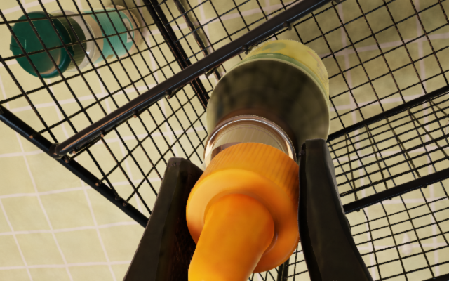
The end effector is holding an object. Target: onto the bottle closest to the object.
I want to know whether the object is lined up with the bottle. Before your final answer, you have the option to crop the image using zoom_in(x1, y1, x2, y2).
zoom_in(140, 31, 390, 281)
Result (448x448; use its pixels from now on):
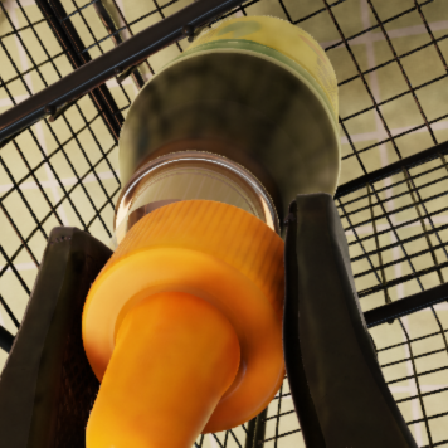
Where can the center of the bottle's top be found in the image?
[191, 238]
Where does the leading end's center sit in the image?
[205, 290]
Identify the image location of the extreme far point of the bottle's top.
[169, 296]
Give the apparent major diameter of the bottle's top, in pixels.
139
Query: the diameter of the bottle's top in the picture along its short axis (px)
126
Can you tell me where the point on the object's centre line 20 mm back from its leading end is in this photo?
[176, 352]
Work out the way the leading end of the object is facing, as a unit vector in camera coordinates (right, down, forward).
[0.27, -0.31, 0.91]
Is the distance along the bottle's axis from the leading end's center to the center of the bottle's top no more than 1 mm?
No
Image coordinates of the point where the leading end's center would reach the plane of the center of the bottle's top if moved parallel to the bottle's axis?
[221, 243]
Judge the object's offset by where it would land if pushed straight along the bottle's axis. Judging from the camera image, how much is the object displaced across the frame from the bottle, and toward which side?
5.5 mm toward the right
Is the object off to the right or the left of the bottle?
It's off to the right.
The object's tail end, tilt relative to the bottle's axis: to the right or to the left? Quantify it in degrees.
3.0 degrees left
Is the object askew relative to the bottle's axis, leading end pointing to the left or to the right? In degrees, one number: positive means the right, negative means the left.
3.0
